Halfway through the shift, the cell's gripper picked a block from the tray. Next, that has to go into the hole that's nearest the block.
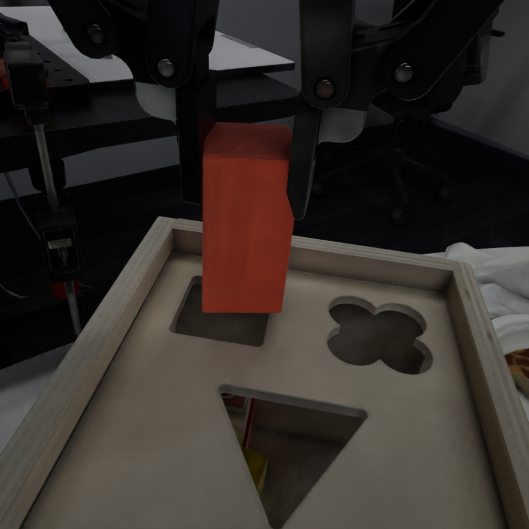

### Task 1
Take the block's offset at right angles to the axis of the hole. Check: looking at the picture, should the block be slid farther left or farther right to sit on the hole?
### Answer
Farther left

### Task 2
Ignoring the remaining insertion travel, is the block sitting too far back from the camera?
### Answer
Yes.

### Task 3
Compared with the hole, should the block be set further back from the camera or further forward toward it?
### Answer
Further forward

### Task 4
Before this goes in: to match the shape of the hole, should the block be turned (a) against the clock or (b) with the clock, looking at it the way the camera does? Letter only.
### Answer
b

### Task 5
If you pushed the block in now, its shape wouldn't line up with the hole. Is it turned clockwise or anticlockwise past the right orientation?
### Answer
It's turned anticlockwise past it.

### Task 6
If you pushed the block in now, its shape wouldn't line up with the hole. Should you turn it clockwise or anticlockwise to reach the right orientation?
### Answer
Turn it clockwise.

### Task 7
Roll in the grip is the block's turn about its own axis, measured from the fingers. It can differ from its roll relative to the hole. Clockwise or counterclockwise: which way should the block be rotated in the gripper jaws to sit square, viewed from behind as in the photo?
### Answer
Clockwise

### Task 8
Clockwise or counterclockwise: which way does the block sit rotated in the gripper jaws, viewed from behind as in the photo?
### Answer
Counterclockwise
